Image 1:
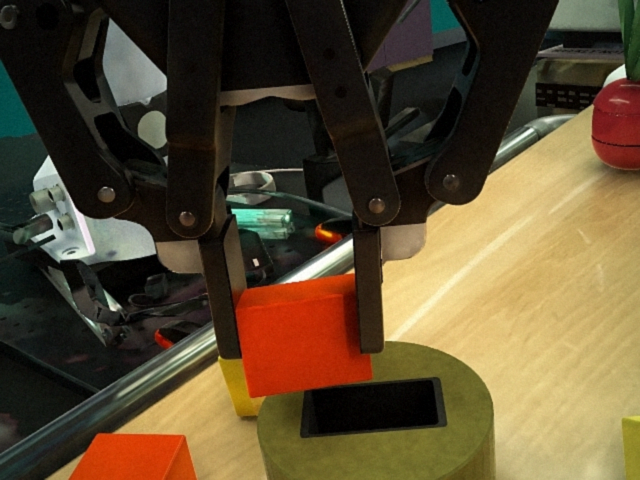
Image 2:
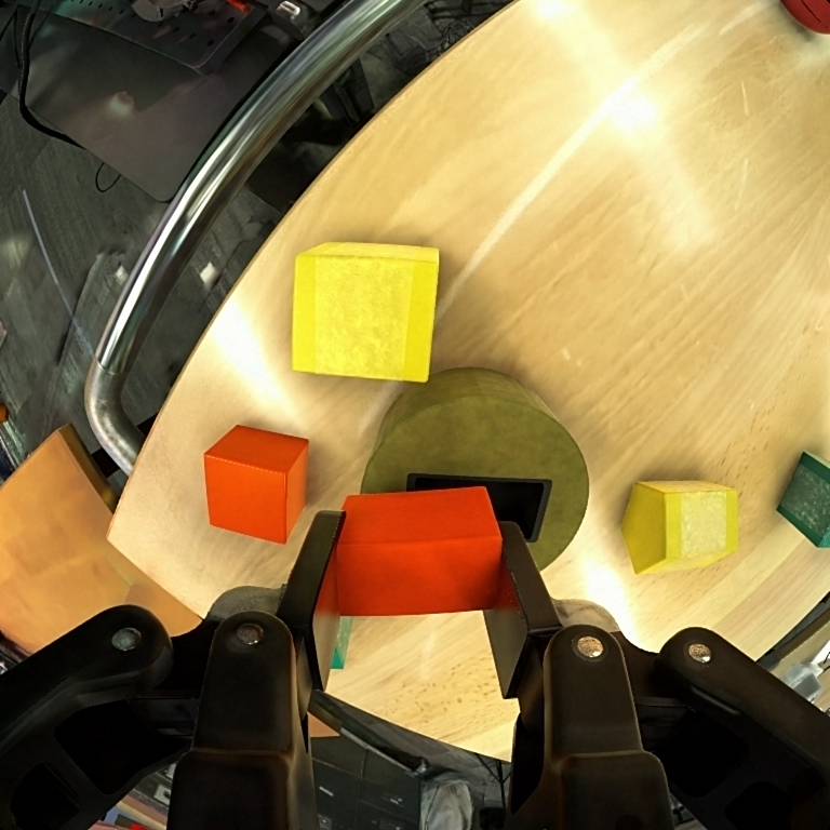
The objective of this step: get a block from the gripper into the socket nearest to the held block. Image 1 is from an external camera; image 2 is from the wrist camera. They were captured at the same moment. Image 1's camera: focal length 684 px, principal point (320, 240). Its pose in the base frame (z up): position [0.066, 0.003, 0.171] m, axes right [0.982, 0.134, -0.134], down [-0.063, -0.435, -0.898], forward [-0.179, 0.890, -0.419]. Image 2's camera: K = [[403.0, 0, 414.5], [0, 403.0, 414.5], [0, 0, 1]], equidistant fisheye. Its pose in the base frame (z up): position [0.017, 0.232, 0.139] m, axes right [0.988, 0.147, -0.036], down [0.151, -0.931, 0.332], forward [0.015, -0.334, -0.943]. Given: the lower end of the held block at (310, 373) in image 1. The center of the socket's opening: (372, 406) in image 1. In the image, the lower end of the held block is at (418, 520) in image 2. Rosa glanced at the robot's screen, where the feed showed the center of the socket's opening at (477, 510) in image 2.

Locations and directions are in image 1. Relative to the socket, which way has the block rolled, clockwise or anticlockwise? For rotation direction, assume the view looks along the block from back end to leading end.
anticlockwise
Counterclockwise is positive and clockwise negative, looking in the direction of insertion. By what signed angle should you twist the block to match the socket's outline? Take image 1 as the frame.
-8°
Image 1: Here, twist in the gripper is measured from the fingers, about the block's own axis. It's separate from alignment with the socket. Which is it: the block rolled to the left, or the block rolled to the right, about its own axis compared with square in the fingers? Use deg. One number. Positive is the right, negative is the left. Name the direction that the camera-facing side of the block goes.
9
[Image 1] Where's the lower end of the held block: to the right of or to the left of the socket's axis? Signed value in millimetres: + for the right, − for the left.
-17.3
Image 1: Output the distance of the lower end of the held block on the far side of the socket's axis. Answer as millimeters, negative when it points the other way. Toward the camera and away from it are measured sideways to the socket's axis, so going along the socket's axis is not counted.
5.3
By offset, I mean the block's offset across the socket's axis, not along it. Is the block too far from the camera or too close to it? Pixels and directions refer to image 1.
Too far from the camera, by 5.3 mm.
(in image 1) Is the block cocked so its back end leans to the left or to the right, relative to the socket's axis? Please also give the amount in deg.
right, 1°
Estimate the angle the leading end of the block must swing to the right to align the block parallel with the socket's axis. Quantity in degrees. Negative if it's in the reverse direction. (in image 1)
1
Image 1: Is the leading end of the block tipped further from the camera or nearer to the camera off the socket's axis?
nearer
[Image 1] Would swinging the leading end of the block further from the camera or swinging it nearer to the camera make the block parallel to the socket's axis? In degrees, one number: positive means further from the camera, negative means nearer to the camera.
3
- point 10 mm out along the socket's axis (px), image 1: (369, 379)
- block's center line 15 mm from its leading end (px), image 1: (303, 330)
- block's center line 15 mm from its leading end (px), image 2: (417, 552)
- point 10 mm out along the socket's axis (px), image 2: (480, 530)
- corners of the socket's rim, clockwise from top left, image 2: (415, 477), (544, 483), (531, 539), (411, 535)
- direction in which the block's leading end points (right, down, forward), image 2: [0.02, -0.28, 0.96]
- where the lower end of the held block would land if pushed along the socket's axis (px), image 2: (419, 498)
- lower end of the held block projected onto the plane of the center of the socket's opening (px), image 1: (315, 403)
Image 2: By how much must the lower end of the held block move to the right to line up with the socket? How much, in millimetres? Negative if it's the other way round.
17.1
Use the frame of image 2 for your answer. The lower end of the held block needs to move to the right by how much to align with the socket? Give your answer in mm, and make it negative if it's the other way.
17.1
